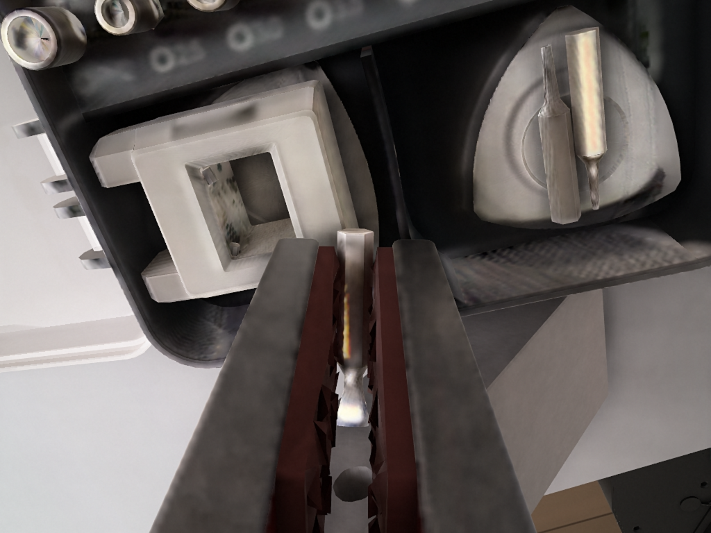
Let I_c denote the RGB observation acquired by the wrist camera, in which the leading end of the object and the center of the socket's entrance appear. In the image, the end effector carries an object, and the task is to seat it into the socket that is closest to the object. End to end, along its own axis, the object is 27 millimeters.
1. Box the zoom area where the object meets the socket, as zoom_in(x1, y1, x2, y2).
zoom_in(220, 143, 610, 533)
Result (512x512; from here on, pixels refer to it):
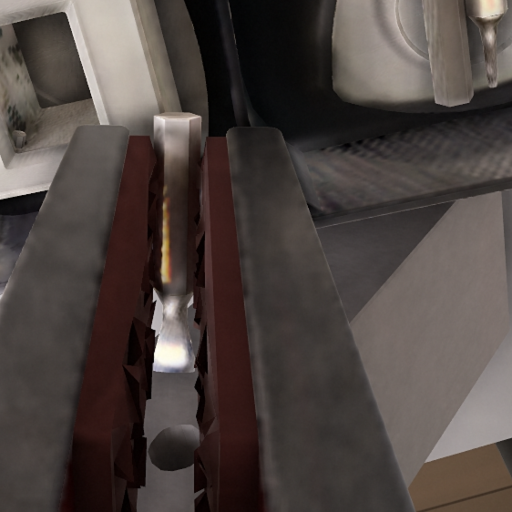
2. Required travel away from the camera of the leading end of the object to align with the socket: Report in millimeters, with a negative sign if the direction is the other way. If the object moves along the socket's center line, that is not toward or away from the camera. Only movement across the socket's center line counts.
-1.7
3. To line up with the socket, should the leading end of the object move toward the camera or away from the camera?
Toward
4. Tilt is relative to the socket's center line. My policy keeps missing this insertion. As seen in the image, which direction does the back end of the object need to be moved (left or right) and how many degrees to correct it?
Left, 17 degrees
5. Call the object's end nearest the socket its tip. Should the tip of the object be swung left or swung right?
It should be swung right.
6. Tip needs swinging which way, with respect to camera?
Away from the camera.
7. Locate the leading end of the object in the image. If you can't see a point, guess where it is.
(173, 370)
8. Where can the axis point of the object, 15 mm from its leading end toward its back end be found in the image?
(176, 235)
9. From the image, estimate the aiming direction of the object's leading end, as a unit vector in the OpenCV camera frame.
[-0.02, 0.97, 0.24]
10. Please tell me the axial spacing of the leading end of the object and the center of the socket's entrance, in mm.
8.5 mm
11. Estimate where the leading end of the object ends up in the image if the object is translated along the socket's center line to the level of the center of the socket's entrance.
(192, 429)
